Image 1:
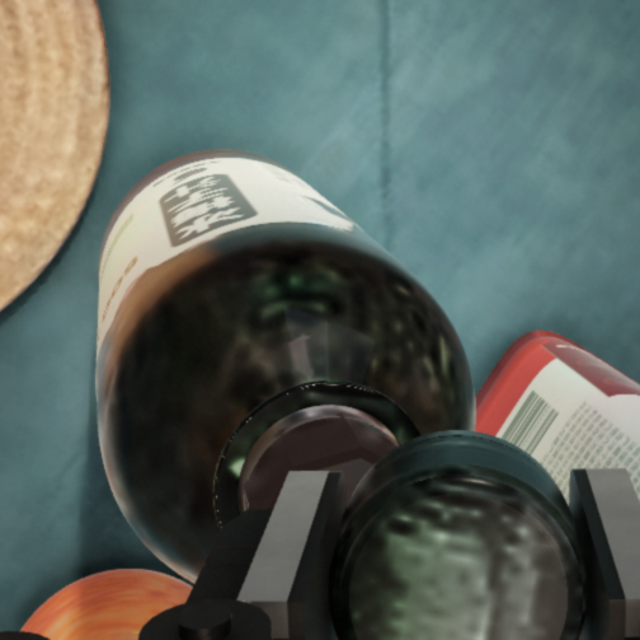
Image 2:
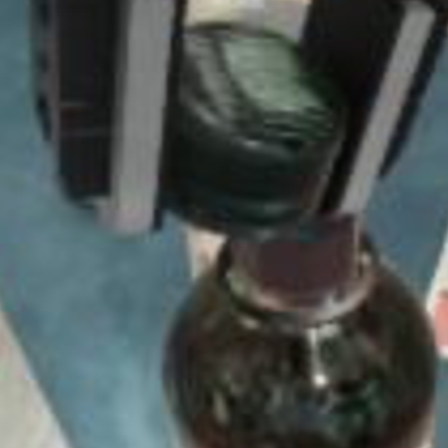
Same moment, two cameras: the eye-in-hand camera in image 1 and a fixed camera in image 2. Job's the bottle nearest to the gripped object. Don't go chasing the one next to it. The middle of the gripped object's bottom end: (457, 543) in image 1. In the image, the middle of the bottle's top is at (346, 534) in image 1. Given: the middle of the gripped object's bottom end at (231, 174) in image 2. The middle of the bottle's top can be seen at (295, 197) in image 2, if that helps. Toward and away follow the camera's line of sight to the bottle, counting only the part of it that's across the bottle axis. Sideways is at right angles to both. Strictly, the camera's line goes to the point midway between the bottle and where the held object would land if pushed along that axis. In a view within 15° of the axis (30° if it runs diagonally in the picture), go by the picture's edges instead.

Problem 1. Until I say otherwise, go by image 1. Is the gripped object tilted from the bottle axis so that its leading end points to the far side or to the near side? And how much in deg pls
12° to the far side

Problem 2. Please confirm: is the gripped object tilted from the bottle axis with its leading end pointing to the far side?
yes

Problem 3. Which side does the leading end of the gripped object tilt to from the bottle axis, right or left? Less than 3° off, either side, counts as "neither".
right
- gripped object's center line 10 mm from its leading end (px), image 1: (457, 571)
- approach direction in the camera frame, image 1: [-0.25, -0.19, 0.95]
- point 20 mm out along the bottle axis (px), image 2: (292, 102)
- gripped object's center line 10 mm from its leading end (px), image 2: (243, 124)
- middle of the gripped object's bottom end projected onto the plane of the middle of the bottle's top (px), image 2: (237, 224)
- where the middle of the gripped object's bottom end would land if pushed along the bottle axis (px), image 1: (434, 509)

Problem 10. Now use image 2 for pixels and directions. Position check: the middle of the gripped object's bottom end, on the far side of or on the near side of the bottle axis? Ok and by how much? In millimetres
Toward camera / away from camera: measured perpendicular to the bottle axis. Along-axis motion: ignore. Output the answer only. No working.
6 mm to the near side

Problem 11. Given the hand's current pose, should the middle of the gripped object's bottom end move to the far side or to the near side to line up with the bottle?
far side
